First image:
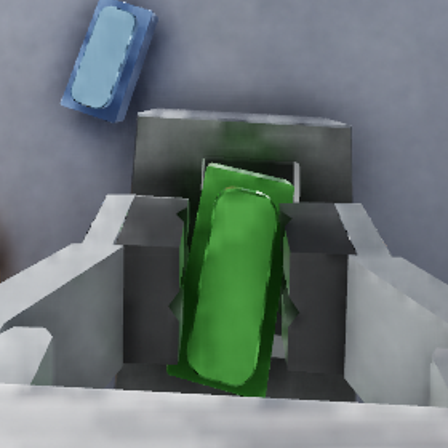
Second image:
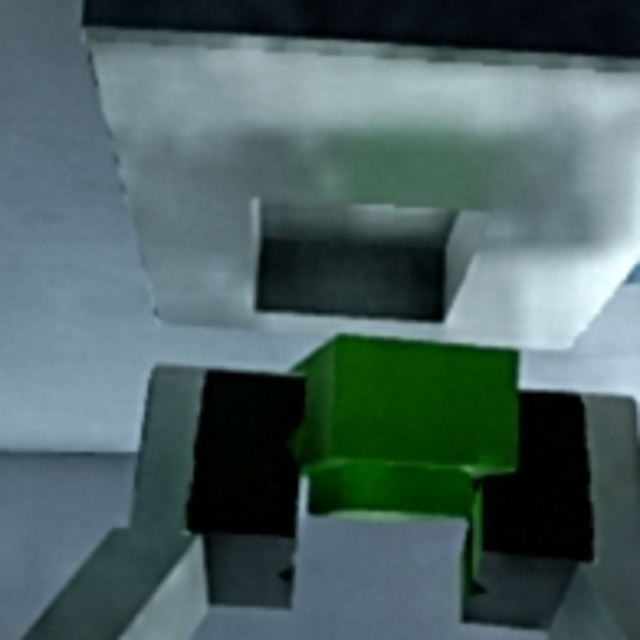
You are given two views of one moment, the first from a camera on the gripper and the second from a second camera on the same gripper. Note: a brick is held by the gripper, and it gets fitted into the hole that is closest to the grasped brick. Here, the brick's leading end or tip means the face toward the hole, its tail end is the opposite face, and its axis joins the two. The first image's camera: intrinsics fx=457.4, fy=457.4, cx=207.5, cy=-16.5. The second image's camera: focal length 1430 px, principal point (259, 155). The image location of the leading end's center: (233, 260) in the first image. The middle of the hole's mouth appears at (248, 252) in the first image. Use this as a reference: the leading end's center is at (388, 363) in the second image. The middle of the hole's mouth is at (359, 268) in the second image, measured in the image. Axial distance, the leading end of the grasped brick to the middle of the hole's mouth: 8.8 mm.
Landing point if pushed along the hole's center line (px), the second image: (391, 274)
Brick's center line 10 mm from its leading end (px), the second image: (384, 471)
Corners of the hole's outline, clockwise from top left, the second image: (251, 197), (494, 212), (444, 324), (253, 312)
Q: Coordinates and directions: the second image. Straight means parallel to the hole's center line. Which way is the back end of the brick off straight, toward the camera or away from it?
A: Away from the camera, by 6.0°.
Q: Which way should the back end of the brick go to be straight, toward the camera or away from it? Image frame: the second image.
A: Toward the camera, by 6.0°.
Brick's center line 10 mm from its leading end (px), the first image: (233, 274)
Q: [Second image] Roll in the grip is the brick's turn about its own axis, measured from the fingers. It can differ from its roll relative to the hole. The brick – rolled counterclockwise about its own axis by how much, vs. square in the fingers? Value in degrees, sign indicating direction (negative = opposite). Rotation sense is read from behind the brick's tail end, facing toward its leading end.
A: -10.3
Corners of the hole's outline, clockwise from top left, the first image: (202, 156), (299, 162), (298, 359), (192, 350)
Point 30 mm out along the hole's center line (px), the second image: (345, 593)
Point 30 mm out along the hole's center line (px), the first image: (256, 326)
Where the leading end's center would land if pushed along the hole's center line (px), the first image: (232, 244)
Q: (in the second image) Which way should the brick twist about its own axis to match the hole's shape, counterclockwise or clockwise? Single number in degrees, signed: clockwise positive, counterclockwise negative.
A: -8.8
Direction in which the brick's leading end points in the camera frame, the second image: [0.06, -0.96, 0.27]
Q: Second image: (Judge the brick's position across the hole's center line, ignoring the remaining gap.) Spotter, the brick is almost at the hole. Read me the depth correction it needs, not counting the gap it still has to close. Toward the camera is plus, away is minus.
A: +1.5 mm
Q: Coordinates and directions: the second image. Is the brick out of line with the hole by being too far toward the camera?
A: No
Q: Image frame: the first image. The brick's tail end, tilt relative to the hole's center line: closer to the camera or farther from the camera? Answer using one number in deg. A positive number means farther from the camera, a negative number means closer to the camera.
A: -6.0
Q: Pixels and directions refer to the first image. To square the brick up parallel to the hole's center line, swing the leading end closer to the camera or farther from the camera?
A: Closer
